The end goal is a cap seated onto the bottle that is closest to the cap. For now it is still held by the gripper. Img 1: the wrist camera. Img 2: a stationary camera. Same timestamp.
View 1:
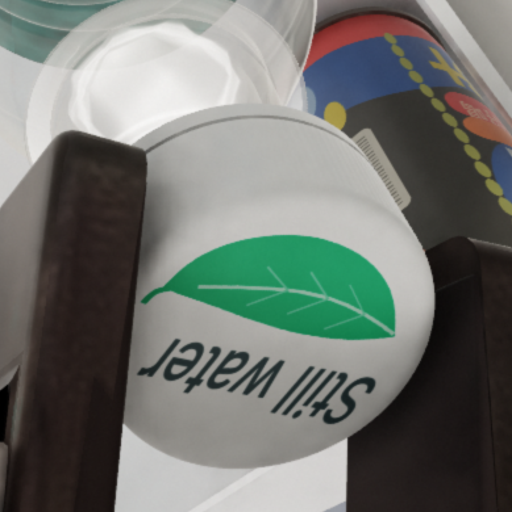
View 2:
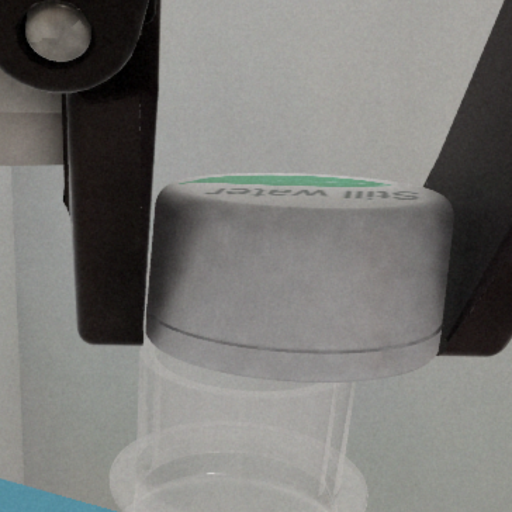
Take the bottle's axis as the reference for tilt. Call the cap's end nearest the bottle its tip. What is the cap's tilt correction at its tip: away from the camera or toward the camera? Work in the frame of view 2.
The tip needs 5° away from the camera.
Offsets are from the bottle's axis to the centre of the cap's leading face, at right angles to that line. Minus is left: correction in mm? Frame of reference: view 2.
-4.5 mm
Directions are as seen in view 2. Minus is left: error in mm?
4.5 mm
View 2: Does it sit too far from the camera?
No.
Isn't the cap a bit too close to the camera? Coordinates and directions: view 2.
Yes
